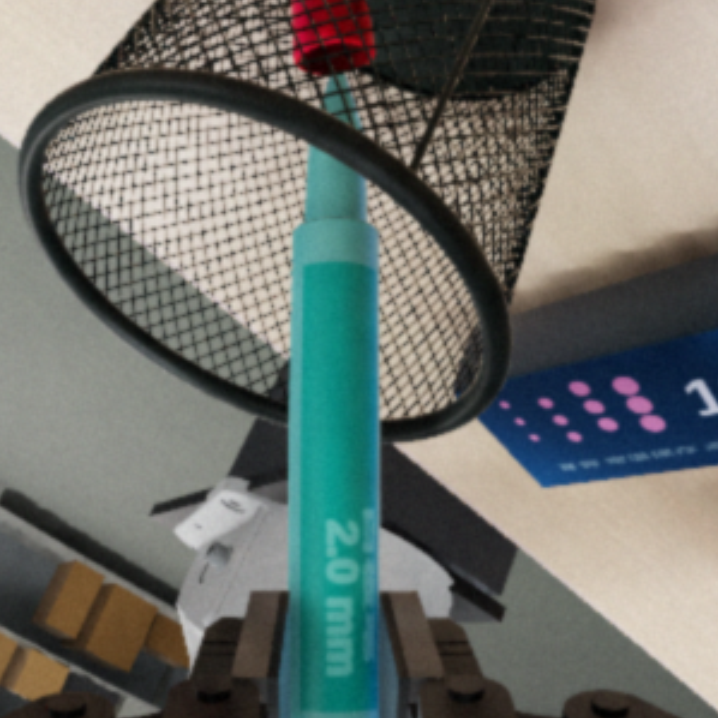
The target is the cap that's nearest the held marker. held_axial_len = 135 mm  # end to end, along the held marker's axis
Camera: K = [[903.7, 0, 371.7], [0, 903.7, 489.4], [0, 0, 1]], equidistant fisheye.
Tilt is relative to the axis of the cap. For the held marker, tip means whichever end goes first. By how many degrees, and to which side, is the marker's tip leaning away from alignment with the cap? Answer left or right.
6 degrees, right

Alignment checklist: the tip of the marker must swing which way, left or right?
left

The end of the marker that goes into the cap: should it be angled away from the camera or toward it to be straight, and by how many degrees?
Toward the camera, 7°
